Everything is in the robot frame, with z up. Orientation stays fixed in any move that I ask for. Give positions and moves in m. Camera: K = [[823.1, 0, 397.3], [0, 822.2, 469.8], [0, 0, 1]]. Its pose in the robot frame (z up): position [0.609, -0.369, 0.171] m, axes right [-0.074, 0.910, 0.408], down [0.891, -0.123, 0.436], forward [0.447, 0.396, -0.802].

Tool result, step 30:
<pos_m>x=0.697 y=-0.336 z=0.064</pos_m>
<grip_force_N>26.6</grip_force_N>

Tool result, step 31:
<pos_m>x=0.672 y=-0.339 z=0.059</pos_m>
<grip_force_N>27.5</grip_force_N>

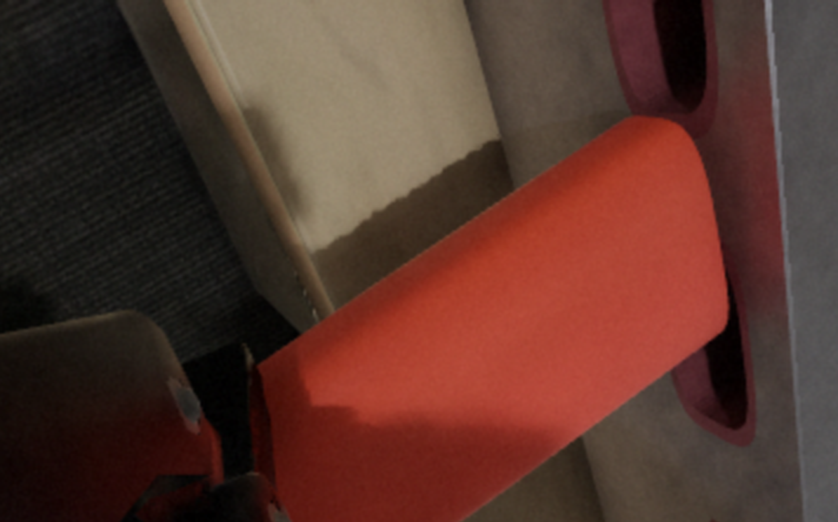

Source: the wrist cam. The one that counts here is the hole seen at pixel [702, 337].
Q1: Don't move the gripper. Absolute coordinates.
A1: x=0.672 y=-0.339 z=0.059
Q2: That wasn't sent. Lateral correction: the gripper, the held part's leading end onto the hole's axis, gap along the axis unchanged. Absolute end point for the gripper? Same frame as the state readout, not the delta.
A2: x=0.694 y=-0.328 z=0.056
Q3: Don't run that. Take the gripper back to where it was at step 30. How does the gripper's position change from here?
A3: x=0.025 y=0.003 z=0.005
